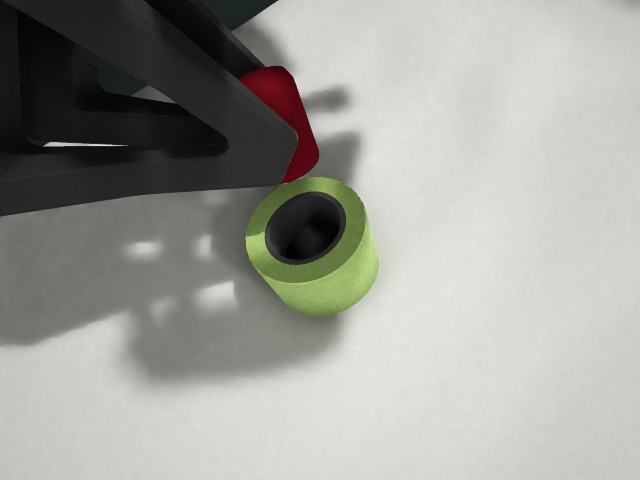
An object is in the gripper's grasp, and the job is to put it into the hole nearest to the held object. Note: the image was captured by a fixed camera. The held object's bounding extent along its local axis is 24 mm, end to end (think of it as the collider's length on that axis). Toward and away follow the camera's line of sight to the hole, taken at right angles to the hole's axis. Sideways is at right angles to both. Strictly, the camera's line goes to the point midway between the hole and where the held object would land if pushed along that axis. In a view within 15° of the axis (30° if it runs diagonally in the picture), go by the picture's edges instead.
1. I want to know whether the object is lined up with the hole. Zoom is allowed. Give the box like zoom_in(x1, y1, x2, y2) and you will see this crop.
zoom_in(130, 0, 460, 330)
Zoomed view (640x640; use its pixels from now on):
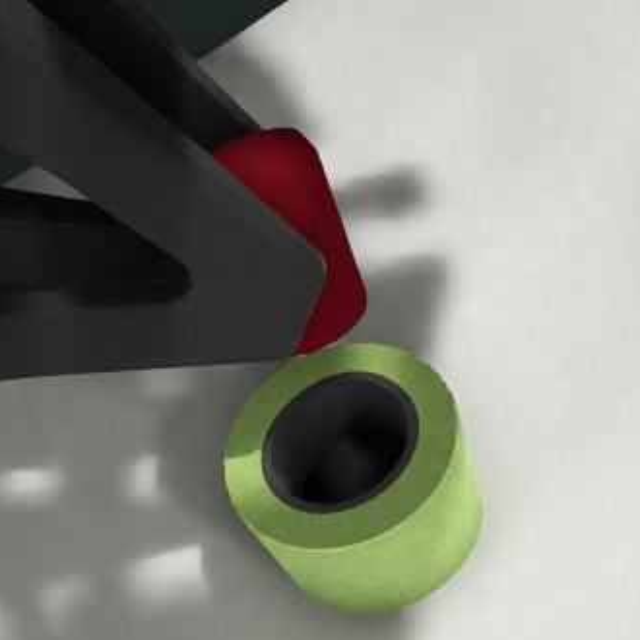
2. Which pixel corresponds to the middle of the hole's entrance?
(337, 438)
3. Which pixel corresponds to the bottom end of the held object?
(307, 318)
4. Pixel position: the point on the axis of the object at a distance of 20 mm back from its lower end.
(256, 185)
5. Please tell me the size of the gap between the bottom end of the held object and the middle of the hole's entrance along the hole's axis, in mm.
14.3 mm
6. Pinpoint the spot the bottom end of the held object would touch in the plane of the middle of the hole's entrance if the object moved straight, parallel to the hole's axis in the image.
(336, 379)
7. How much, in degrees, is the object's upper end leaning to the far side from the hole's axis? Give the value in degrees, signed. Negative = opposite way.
14
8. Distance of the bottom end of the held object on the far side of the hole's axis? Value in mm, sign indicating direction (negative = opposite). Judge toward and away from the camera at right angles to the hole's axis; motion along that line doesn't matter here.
10.4
